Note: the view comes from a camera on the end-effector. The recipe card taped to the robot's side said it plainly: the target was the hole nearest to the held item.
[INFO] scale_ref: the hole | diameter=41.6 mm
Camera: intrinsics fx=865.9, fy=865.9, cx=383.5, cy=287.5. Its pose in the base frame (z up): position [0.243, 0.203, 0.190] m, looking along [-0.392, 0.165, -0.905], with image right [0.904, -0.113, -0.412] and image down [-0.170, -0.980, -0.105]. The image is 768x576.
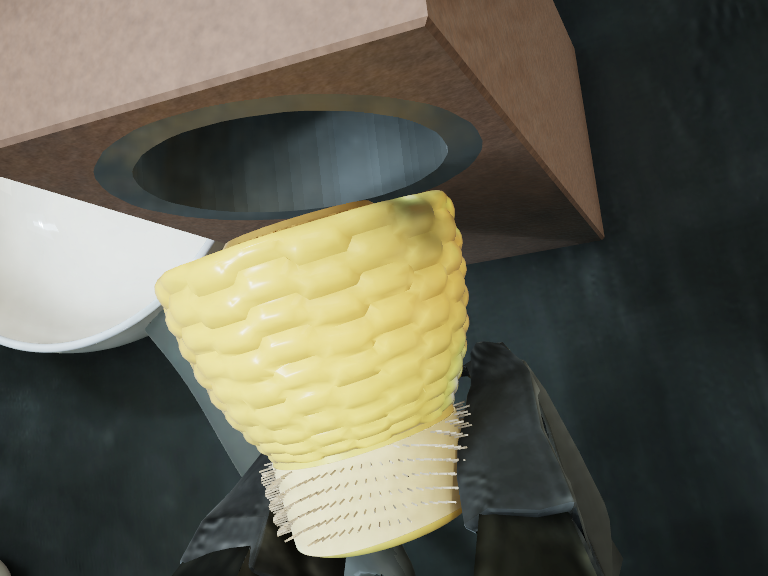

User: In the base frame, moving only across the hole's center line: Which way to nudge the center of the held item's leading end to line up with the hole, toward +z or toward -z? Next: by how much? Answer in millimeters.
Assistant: -z, 2 mm
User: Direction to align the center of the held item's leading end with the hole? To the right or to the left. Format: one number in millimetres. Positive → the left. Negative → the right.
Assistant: 0
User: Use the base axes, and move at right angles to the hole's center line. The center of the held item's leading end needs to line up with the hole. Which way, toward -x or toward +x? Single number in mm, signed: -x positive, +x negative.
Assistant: 1
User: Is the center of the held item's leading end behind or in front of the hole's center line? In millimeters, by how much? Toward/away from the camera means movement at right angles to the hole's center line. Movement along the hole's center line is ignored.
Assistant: In front, 3 mm
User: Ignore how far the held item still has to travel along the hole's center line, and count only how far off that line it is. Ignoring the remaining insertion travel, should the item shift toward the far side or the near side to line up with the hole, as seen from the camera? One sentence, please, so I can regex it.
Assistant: It should shift toward the far side.
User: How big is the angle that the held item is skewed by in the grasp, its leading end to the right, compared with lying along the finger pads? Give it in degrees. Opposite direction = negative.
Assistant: -2
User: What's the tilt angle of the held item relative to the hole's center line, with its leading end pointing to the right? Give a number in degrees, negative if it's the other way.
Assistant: -12
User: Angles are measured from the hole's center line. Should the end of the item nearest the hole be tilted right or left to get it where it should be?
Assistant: right
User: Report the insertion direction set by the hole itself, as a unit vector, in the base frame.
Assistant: [0.00, 1.00, 0.00]
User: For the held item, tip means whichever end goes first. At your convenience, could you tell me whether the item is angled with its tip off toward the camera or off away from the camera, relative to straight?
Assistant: Toward
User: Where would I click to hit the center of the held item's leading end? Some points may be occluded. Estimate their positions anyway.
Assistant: [297, 222]
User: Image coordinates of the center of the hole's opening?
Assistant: [293, 169]
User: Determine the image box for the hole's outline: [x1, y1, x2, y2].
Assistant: [132, 110, 447, 212]
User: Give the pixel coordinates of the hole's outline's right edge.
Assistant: [447, 156]
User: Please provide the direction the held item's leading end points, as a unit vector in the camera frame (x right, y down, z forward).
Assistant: [-0.30, -0.95, -0.03]
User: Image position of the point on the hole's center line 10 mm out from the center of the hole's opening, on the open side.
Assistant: [300, 242]
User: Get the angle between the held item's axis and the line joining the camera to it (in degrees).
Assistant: 86°
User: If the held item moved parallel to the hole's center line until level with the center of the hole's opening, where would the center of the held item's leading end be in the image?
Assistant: [291, 164]
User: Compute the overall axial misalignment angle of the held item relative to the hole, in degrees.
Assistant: 15°
